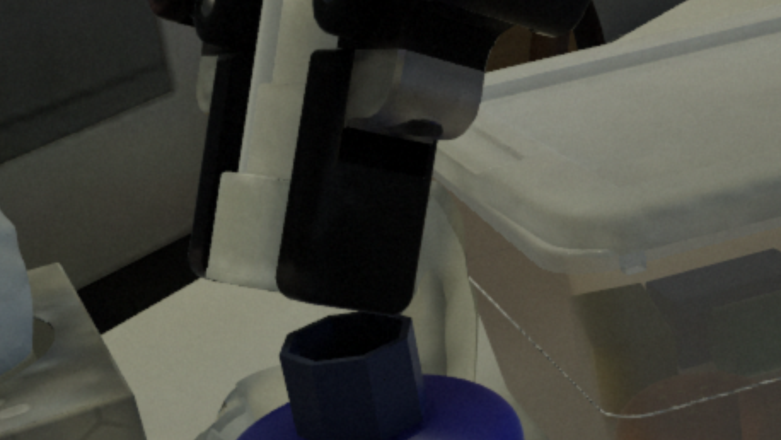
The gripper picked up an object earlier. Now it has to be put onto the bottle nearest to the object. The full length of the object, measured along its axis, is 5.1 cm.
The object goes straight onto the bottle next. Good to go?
Not yet. Swing the object's top 21° left and 16° towards the camera, pivoting on its lower end. Move the object 6.9 mm right and 7.7 mm towards the camera. Then guide it straight on.
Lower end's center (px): [291, 290]
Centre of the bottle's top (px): [345, 335]
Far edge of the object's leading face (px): [283, 285]
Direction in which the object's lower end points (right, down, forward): [-0.15, 0.98, 0.09]
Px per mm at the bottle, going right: 6.3
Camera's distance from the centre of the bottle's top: 23.3 cm
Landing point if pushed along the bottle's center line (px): [299, 328]
